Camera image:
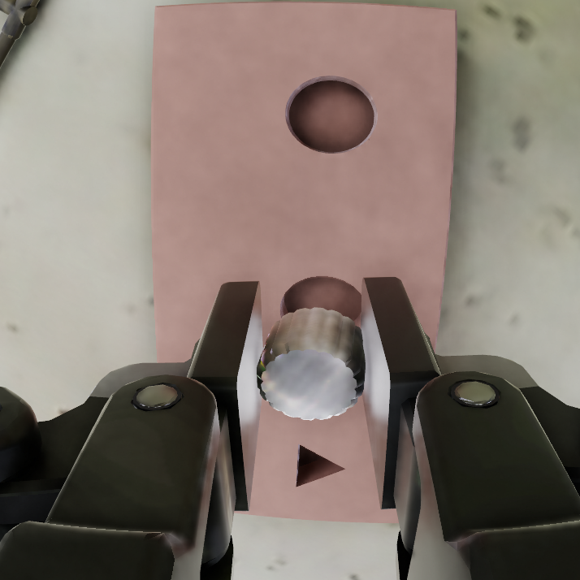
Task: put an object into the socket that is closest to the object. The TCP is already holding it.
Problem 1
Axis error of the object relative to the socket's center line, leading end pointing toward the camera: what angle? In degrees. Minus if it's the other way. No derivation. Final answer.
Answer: 0.2
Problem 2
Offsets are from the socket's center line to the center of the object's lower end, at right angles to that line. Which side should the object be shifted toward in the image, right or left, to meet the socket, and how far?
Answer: Right, 1 mm
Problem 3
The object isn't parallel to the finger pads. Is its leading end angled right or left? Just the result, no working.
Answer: Right
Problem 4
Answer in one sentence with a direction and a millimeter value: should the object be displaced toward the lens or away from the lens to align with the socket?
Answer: It should be displaced 2 mm away from the lens.
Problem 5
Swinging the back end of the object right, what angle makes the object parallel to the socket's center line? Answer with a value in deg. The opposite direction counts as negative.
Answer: 1.3
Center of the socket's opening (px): (323, 311)
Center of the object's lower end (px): (316, 346)
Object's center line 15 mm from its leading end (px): (310, 383)
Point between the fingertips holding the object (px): (312, 332)
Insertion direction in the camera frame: [0.11, -0.18, 0.98]
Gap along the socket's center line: 25 mm
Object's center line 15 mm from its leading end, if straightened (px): (312, 383)
